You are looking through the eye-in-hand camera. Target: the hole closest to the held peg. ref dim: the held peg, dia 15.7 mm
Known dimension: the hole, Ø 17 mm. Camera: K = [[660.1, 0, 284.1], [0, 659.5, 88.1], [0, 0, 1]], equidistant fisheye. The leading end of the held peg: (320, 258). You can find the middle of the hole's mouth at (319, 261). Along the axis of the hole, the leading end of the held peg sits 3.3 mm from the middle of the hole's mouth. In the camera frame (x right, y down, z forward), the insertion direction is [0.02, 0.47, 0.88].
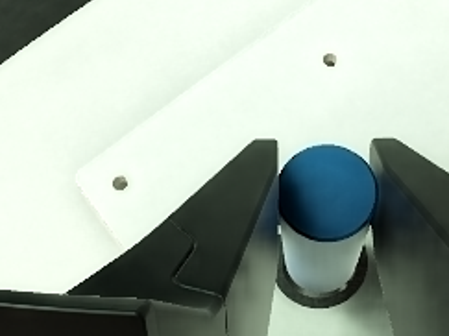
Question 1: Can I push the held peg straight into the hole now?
Yes. It's lined up and straight, so slide it straight in.
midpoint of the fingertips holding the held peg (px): (316, 167)
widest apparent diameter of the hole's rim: 75 px
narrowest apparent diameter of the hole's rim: 73 px
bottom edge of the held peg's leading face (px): (321, 293)
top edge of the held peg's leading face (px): (320, 224)
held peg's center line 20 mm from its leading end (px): (322, 236)
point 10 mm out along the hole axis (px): (320, 250)
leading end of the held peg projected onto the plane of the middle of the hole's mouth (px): (320, 261)
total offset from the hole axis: 0.3 mm
